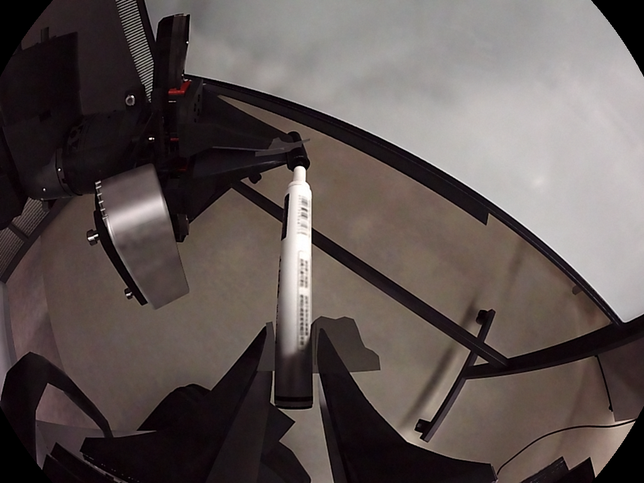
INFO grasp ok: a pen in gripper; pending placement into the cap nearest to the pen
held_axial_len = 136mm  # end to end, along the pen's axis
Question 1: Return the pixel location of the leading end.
(300, 162)
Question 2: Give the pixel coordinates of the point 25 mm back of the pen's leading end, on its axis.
(298, 190)
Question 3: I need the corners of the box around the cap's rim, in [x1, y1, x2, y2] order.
[290, 157, 308, 171]
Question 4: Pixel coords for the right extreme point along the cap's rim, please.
(308, 162)
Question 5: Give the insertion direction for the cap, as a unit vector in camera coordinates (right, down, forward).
[-0.21, -0.80, 0.56]
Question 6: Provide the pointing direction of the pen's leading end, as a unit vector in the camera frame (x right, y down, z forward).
[-0.02, -0.86, 0.51]
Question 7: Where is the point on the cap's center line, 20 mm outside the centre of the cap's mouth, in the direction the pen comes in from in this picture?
(304, 184)
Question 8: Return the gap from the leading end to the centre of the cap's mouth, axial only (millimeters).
3
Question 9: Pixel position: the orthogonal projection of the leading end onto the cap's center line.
(300, 167)
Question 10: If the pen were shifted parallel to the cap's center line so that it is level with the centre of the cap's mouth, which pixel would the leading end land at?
(299, 159)
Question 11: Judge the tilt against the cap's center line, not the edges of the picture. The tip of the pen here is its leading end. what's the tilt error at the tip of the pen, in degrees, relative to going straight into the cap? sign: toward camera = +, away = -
+3°
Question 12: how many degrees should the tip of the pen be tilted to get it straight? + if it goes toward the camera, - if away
-3°
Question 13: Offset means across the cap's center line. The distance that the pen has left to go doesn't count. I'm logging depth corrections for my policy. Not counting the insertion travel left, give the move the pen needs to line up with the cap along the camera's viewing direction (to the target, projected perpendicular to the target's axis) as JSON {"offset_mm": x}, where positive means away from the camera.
{"offset_mm": 4}
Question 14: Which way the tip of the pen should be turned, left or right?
It should be turned to the left.
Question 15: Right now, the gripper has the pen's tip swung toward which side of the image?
Right
